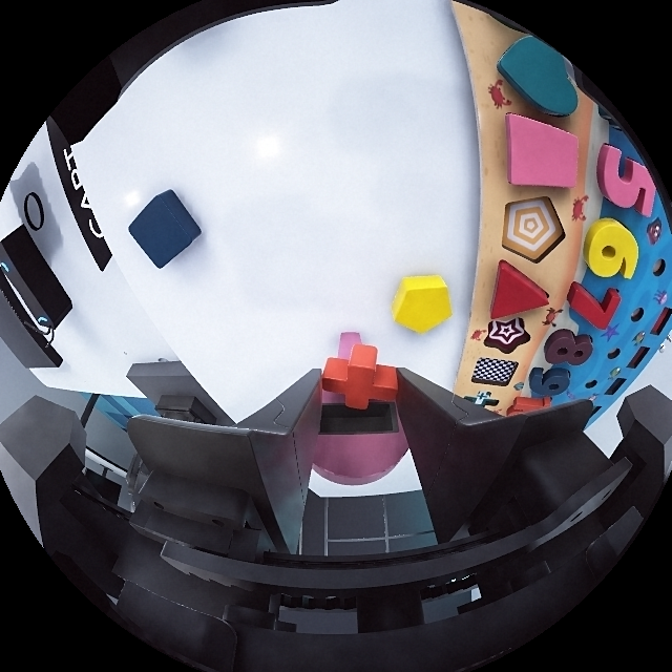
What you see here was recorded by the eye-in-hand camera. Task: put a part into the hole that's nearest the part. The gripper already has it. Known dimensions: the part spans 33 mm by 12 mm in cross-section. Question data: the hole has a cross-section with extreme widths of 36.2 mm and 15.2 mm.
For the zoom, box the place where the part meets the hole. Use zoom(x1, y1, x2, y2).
zoom(300, 330, 430, 460)
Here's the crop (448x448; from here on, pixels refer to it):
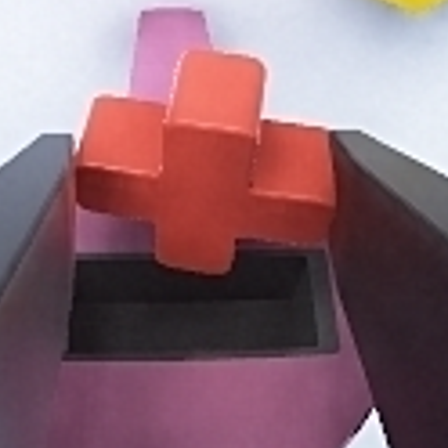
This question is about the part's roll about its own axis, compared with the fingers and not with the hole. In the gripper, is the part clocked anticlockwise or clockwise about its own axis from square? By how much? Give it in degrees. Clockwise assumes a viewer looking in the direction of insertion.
12° clockwise
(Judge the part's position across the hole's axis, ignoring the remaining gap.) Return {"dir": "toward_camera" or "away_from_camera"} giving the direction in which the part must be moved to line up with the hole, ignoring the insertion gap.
{"dir": "toward_camera"}
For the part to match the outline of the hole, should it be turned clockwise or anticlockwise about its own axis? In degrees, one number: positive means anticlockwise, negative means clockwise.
12
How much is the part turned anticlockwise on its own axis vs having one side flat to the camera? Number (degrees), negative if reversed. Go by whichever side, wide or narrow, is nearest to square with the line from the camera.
-1
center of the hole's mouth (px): (188, 304)
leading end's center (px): (197, 236)
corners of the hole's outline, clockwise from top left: (63, 258), (306, 255), (319, 347), (59, 352)
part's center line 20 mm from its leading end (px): (209, 154)
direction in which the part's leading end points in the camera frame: [-0.01, 0.71, 0.70]
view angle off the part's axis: 31°
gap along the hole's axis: 4 mm
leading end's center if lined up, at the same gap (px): (191, 290)
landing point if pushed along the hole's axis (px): (195, 251)
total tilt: 0°
